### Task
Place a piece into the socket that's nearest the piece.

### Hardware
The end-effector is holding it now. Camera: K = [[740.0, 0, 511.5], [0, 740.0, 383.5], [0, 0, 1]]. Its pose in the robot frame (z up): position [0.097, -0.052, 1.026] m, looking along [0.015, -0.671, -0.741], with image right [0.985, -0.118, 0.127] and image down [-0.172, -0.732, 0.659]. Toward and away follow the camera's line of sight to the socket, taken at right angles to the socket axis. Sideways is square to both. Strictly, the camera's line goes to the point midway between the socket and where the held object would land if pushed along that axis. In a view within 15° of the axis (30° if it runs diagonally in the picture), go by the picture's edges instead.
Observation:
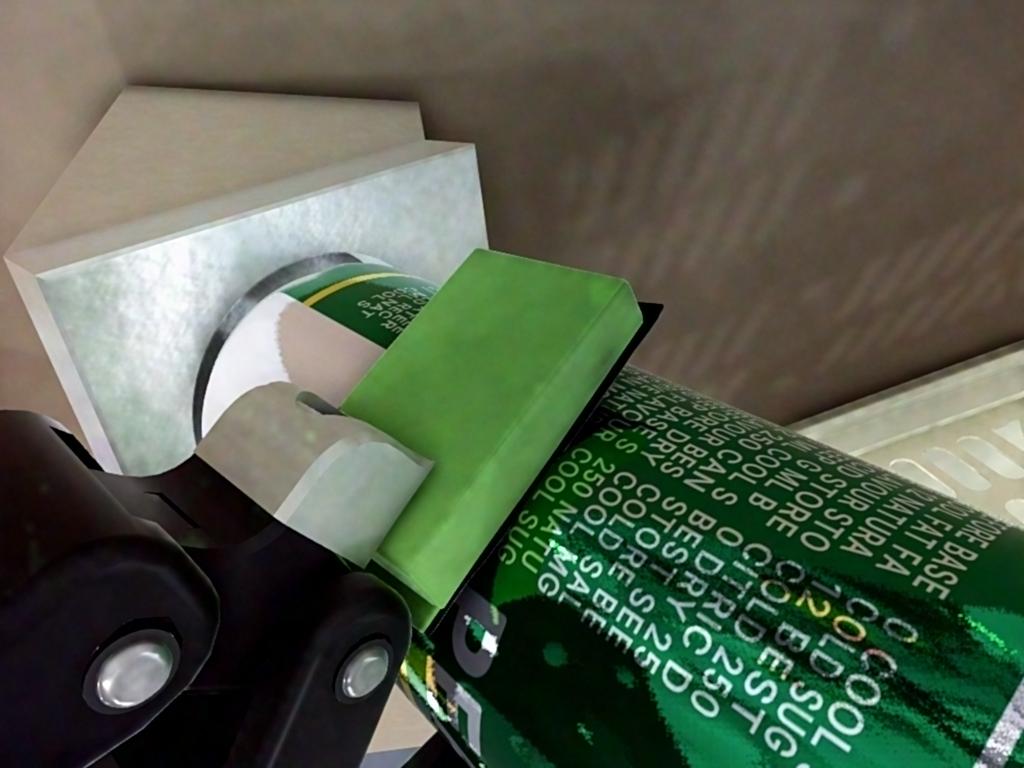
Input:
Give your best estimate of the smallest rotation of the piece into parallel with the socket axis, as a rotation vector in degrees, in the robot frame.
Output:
[-2, 4, 1]

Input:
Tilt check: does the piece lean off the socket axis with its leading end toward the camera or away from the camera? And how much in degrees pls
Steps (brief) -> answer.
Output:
If it were straight, the piece would be seen about 36° from end-on
It's seen about 36° from end-on
Its back end leans 36 - 36 = 0°
=> 0°

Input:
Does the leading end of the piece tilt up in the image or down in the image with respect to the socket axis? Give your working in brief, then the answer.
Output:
Leading end at (329, 392)
50 mm back along its center line: (502, 509)
If it were straight, that would be at (515, 484)
The difference has a component of 28.0 px down in the image
At about 6.93 px/mm, that's 28.0 / 6.93 = 4.0 mm
Its back end leans asin(4.0 / 50) = 5° that way, so its leading end points up in the image
=> Up

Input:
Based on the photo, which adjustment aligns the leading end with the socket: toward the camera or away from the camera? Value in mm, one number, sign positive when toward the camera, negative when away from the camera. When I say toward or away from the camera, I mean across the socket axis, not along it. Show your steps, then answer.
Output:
Leading end at (329, 392), socket at (334, 393)
Gap along the axis ≈ 3.7 mm
Pushed straight in, it lands at (319, 386)
Its miss has a component of 15.9 px toward the camera
Scale that way ≈ 4.23 px/mm
Offset = 15.9 / 4.23 = 3.8 mm
=> -3.8

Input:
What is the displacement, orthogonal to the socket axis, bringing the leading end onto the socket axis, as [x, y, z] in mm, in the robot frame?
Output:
[1.9, -3.1, -0.9]

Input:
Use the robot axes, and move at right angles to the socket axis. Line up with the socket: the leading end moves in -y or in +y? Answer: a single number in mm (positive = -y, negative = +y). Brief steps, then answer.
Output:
Move down in the image ≈ -0.1 mm, along [-0.59, -0.52, 0.62]
Move away from the camera ≈ 3.8 mm, along [0.49, -0.84, -0.23]
y: -0.1 × -0.52 + 3.8 × -0.84 = -3.1 mm
=> 3.1
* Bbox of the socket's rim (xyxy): [192, 251, 442, 526]
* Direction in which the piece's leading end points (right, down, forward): [-0.66, -0.33, 0.67]
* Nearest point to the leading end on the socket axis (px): (344, 398)
